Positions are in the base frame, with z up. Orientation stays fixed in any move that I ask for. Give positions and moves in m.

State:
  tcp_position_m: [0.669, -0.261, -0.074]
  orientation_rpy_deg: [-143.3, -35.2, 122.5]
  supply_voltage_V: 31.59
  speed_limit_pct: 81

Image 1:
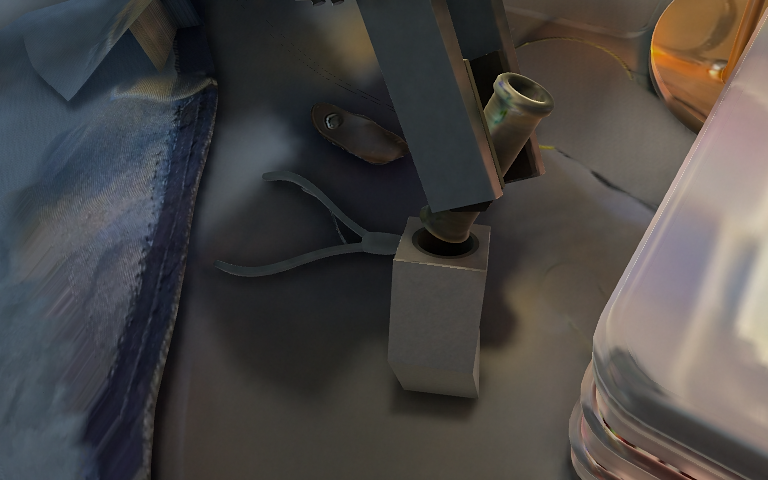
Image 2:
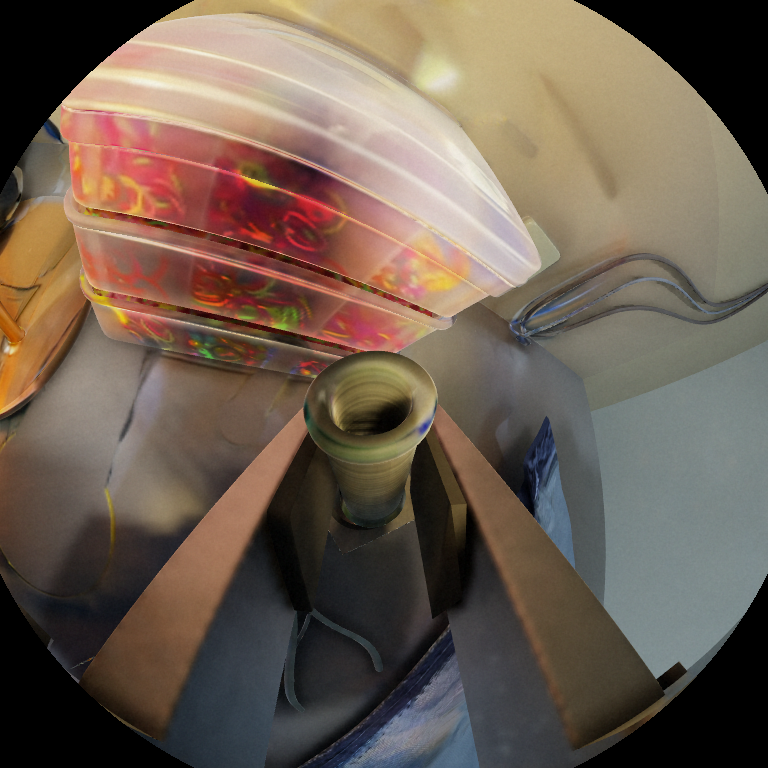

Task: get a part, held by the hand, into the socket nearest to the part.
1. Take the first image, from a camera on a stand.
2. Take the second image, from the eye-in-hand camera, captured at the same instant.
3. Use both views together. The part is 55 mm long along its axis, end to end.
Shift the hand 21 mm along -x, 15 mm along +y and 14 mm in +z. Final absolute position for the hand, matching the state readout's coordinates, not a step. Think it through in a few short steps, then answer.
Now at [0.669, -0.261, -0.074]
Move by [-0.021, 0.015, 0.014]
x: 0.669 - 0.021 = 0.648
y: -0.261 + 0.015 = -0.246
z: -0.074 + 0.014 = -0.060
So: [0.648, -0.246, -0.060]

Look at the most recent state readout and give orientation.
[-143.3, -35.2, 122.5]
